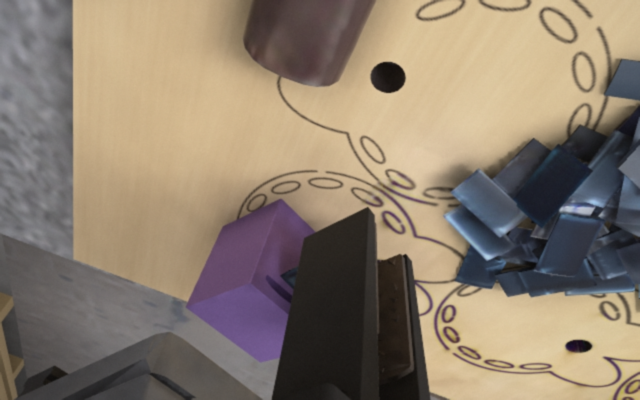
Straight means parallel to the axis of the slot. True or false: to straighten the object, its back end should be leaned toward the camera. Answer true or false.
true
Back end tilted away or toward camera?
away
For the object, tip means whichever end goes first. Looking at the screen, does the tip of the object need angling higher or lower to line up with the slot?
Higher
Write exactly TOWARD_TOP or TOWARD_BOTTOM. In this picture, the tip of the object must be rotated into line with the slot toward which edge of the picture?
TOWARD_TOP
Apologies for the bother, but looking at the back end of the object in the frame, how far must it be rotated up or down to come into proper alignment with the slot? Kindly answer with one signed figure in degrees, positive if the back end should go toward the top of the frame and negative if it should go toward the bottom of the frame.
-8°
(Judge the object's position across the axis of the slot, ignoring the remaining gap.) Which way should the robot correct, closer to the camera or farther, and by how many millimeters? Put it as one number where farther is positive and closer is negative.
-5.2 mm
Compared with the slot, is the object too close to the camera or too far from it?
Too far
